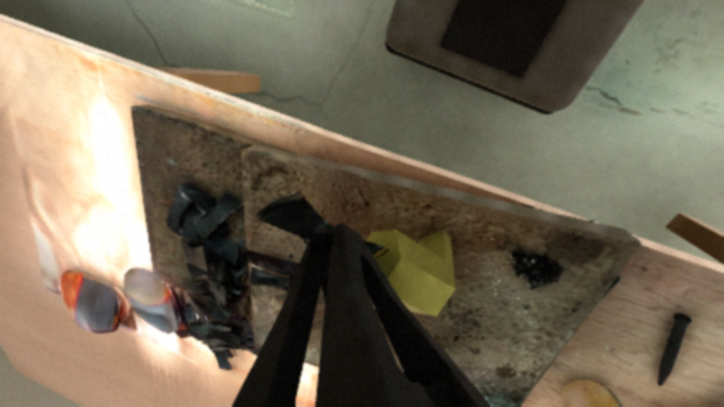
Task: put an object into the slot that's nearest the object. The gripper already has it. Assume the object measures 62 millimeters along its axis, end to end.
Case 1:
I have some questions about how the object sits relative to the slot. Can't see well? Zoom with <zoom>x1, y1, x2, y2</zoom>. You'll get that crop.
<zoom>270, 160, 450, 340</zoom>
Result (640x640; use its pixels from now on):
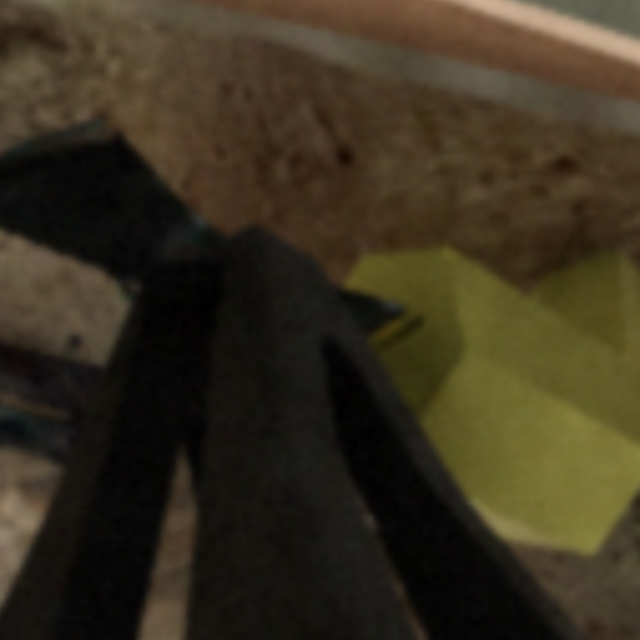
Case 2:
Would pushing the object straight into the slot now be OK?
No. Tilt the object's back end 16.2° farther from the camera, pivoting on its leading end. Then slide it straight in.
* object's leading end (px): (355, 340)
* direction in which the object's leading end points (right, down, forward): [0.56, 0.43, 0.71]
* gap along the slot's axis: 3 mm
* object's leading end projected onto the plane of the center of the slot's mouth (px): (373, 349)
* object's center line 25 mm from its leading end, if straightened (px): (215, 268)
